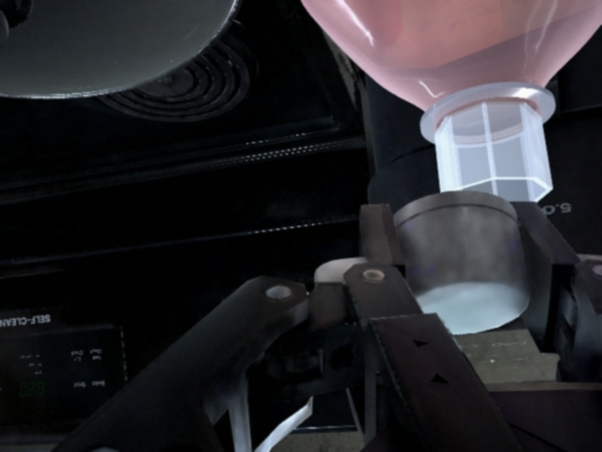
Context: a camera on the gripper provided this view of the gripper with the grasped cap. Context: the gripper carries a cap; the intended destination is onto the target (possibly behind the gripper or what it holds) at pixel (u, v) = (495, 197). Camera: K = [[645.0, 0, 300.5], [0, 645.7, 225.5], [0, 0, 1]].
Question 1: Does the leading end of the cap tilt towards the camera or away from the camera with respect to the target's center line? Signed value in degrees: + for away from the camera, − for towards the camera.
+14
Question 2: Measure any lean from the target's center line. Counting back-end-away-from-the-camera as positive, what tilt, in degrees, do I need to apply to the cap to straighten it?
14 degrees
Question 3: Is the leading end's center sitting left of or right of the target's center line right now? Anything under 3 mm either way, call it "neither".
Left
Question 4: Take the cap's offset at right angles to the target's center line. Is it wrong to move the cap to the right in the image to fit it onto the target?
No
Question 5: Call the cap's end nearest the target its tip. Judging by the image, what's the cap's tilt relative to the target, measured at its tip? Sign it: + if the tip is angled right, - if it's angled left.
-2°
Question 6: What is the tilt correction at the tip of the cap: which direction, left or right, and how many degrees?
Right, 2°
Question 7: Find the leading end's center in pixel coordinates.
(450, 225)
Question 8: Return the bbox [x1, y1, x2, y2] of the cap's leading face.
[386, 187, 516, 257]
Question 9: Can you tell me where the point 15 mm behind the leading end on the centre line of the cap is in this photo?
(458, 278)
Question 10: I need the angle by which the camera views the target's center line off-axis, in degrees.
70
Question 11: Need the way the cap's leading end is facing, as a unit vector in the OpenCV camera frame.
[0.00, -0.84, 0.55]
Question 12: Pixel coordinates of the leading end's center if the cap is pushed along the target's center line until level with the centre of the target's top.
(447, 202)
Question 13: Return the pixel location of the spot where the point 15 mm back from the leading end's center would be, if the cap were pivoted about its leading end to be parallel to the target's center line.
(456, 283)
